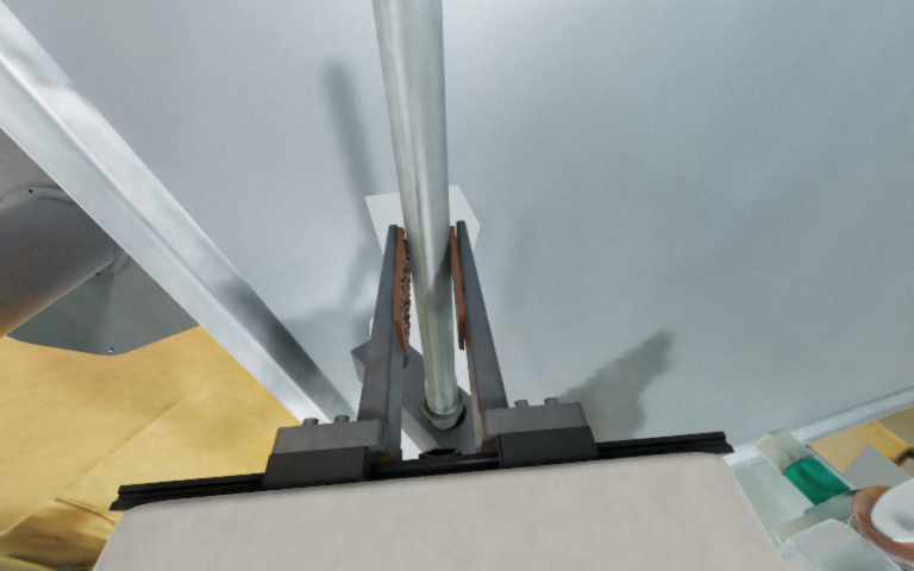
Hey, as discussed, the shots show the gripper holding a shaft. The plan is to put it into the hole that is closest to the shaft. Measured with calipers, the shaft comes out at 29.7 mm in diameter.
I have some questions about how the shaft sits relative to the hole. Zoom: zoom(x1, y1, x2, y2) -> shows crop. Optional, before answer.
zoom(340, 290, 520, 470)
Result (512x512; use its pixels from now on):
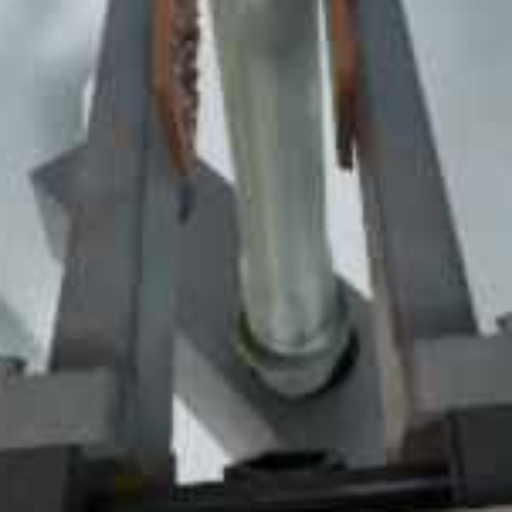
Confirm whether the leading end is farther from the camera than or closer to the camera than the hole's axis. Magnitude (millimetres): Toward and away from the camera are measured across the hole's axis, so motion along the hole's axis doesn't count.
5.1 mm closer
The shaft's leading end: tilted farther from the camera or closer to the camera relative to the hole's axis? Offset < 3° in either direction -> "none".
Farther
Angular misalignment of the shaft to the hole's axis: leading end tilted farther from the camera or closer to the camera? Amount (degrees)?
8° farther
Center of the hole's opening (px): (303, 345)
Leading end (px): (296, 358)
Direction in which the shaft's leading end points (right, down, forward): [0.02, 0.75, 0.66]
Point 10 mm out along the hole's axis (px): (301, 322)
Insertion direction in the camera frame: [0.02, 0.84, 0.54]
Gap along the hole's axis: 1.8 mm
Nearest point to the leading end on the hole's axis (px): (302, 341)
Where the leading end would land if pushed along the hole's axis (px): (296, 362)
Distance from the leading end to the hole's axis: 5.5 mm
